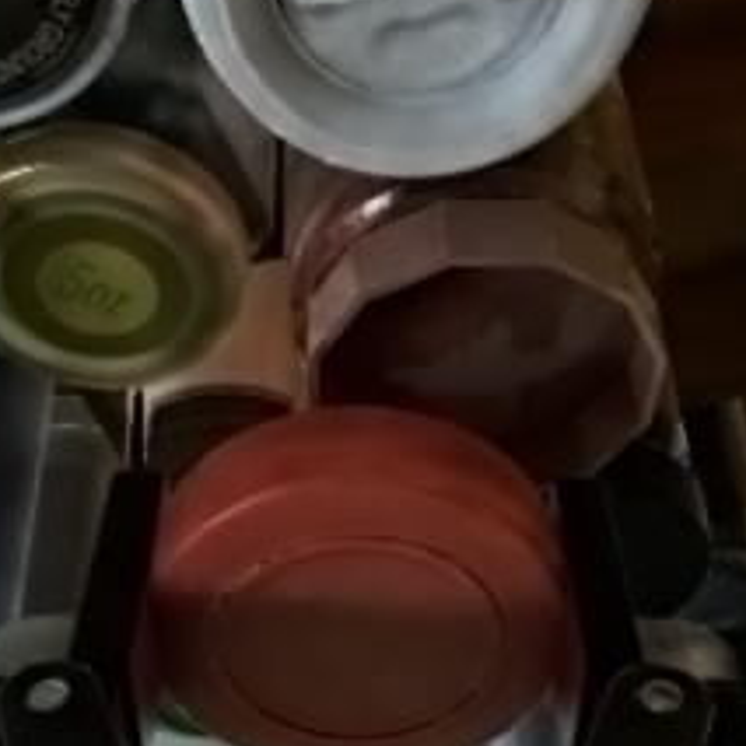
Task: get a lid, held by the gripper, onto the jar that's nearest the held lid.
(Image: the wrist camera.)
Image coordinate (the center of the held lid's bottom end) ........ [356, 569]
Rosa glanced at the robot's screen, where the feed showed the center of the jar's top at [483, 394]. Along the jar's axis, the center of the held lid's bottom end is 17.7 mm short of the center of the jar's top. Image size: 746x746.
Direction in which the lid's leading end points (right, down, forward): [-0.03, -0.69, 0.73]
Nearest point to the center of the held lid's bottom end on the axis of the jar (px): [493, 496]
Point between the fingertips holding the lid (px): [359, 510]
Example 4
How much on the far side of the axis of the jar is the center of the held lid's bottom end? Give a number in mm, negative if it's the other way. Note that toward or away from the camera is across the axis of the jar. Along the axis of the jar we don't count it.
14.3
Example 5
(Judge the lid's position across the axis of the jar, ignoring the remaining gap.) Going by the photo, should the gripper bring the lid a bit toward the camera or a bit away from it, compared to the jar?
A bit toward the camera, 14.3 mm.
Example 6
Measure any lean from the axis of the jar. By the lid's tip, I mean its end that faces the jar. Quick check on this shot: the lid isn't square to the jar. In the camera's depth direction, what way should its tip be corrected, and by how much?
Toward the camera, 12°
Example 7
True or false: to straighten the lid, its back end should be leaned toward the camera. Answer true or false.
false
